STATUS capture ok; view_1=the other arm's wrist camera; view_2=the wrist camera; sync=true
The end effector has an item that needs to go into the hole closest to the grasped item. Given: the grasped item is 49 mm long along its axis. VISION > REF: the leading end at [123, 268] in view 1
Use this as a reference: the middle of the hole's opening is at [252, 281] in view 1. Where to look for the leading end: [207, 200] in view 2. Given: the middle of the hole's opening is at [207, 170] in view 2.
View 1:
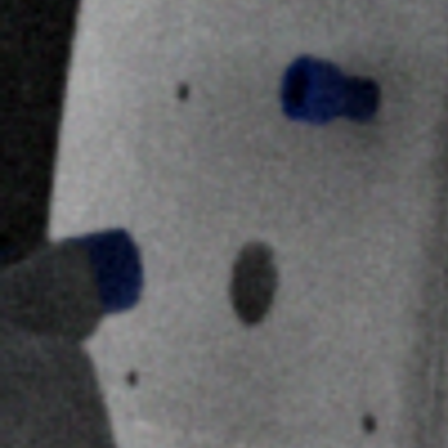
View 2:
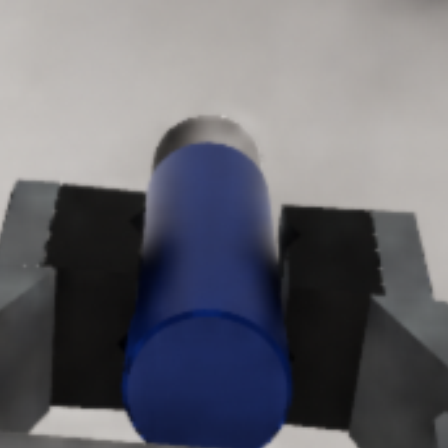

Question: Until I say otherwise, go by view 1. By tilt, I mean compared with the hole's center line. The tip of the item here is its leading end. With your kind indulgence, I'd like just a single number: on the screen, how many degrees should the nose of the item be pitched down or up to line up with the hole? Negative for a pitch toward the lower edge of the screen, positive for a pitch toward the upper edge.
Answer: -14°

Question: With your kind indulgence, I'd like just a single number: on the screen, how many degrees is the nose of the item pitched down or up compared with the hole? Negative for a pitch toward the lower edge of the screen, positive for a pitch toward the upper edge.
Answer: +14°
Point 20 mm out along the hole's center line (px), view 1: [182, 274]
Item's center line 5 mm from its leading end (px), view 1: [104, 273]
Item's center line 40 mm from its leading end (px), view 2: [207, 346]
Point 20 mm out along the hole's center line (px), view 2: [208, 185]
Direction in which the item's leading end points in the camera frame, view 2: [0.02, -0.19, 0.98]
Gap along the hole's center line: 35.8 mm
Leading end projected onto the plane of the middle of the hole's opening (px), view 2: [205, 171]
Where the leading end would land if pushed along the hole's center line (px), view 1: [252, 282]
